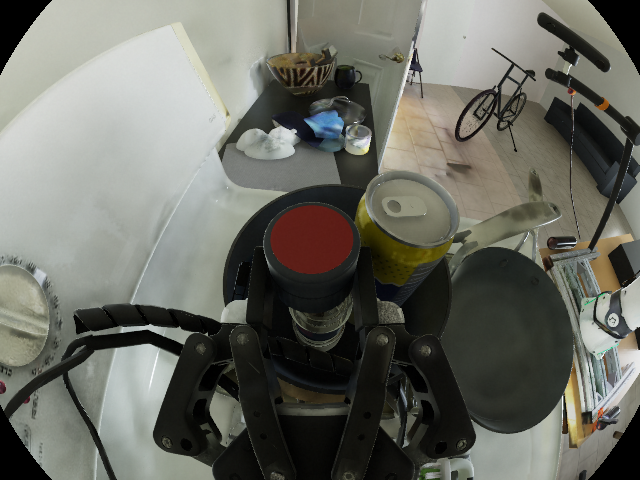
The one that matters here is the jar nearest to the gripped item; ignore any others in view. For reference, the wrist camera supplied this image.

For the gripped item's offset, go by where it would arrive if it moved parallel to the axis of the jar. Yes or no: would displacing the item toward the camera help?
Yes

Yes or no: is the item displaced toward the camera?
No

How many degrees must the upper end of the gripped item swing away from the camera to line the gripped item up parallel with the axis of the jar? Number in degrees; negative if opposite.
-0.5

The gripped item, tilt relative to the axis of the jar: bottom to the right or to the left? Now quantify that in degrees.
Right, 0.3°

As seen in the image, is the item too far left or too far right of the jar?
Too far left

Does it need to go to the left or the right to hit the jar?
right

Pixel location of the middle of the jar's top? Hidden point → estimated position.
[321, 294]

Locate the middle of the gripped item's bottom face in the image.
[312, 273]

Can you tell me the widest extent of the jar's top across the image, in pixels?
57 px

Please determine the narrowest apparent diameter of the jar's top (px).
52 px

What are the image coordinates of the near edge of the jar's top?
[320, 321]

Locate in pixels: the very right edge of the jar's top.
[349, 294]

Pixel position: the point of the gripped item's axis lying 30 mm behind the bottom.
[311, 241]

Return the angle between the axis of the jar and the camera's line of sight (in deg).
21.3°

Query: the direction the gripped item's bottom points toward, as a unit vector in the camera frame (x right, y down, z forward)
[-0.01, 0.56, 0.83]

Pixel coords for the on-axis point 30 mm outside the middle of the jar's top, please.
[322, 271]

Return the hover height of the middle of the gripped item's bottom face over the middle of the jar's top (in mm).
18.3 mm

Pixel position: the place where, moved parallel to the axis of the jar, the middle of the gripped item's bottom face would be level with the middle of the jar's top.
[312, 287]

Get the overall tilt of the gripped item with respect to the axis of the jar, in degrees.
0.6°
